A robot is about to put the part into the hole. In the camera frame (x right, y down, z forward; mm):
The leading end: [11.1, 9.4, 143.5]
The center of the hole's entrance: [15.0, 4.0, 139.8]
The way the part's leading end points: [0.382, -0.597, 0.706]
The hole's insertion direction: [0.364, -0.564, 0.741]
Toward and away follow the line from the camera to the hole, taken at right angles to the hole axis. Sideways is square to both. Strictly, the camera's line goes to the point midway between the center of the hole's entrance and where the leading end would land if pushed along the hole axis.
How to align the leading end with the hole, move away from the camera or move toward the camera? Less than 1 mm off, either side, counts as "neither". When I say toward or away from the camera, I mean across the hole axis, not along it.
toward

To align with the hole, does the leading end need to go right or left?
right

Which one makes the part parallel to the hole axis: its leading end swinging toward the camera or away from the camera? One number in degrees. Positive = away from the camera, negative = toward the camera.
3
